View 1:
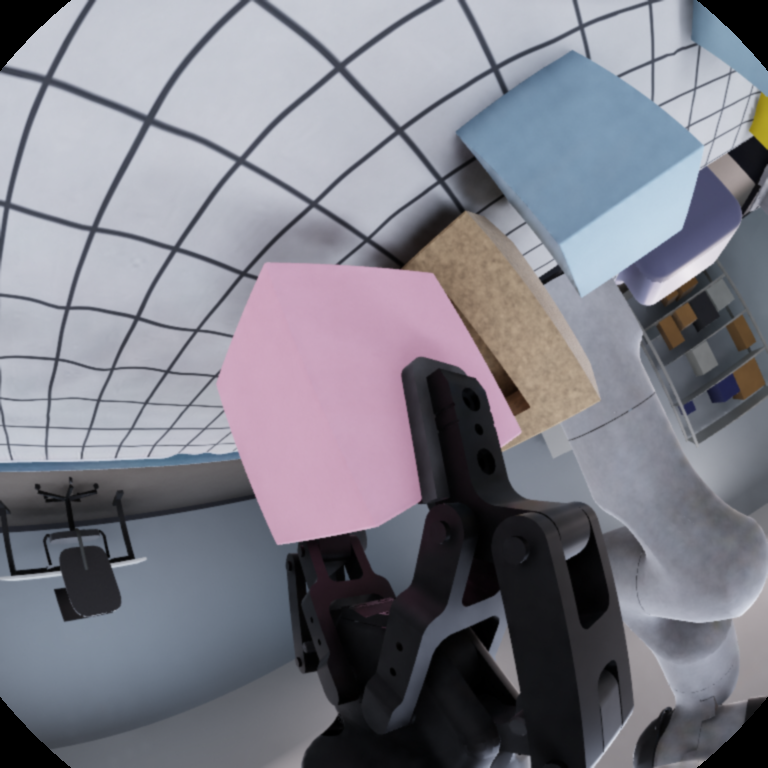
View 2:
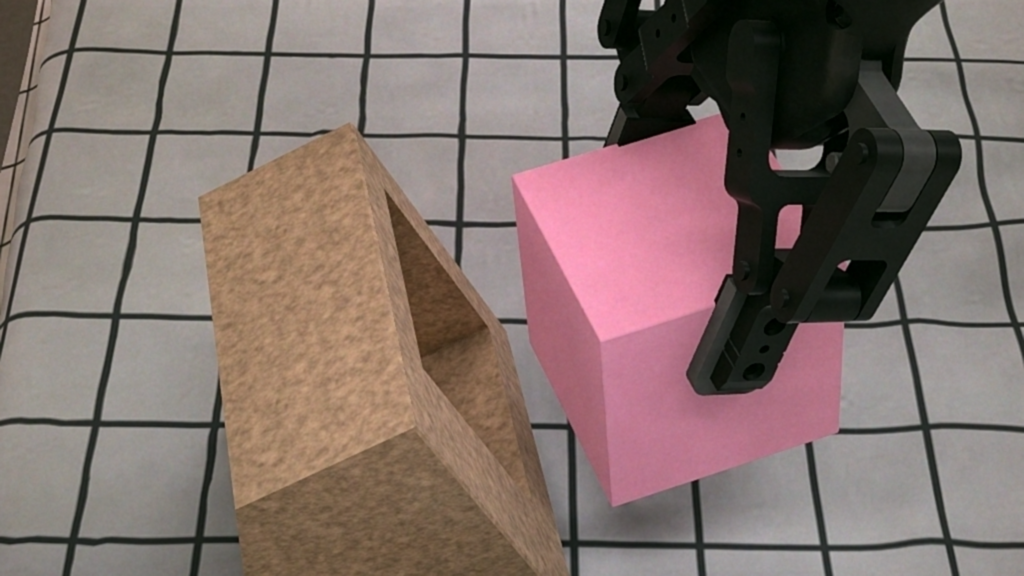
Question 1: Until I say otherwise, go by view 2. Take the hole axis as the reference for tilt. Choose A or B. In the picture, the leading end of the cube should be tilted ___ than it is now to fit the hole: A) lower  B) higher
A

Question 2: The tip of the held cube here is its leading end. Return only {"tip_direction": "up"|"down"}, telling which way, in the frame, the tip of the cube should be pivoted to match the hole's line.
{"tip_direction": "down"}

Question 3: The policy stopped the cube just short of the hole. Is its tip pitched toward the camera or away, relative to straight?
Its tip is pitched toward the camera.

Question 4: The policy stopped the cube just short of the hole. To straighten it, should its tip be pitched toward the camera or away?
Its tip should be pitched away from the camera.

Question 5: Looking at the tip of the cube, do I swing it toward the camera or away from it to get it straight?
Away

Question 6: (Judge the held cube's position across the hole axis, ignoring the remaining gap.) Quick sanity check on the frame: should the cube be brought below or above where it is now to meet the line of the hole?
Above

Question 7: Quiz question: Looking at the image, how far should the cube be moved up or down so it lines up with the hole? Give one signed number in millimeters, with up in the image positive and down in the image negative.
+11.1 mm
